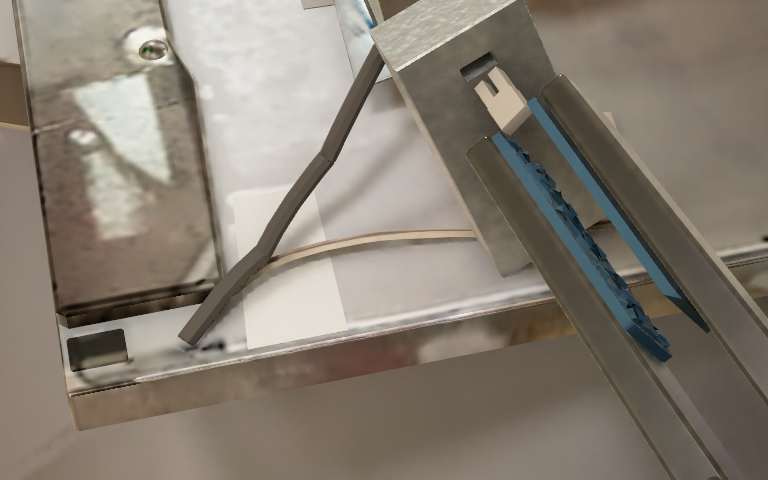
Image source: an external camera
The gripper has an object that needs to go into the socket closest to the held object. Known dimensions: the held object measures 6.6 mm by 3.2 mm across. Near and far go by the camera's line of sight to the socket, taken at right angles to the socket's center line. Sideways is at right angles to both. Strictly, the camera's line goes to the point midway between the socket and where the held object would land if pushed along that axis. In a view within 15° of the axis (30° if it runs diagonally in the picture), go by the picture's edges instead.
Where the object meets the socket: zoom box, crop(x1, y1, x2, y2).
crop(430, 40, 530, 140)
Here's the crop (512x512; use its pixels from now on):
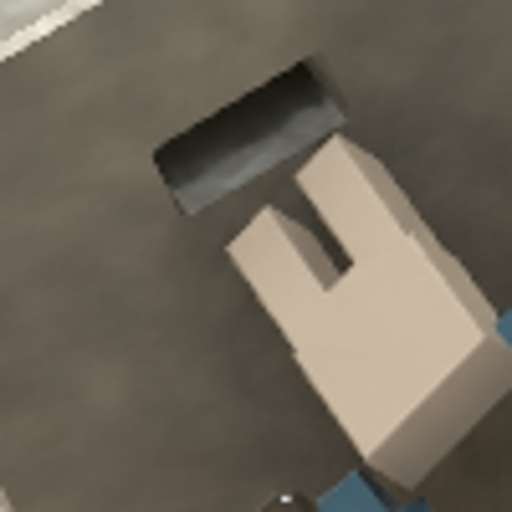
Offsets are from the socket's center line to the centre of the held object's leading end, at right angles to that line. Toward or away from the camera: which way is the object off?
Away from the camera
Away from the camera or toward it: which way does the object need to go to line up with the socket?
toward
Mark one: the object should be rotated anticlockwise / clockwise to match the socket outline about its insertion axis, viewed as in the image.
clockwise
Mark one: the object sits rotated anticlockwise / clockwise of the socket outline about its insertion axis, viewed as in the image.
anticlockwise
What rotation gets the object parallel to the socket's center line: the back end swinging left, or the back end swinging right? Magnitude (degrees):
0°
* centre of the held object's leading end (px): [302, 205]
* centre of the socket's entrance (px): [252, 134]
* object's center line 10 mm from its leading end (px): [414, 364]
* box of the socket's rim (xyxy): [149, 48, 353, 220]
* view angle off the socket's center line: 47°
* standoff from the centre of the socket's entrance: 2.1 mm
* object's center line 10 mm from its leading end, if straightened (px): [417, 365]
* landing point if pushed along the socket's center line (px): [278, 172]
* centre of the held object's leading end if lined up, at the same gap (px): [275, 167]
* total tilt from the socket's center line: 1°
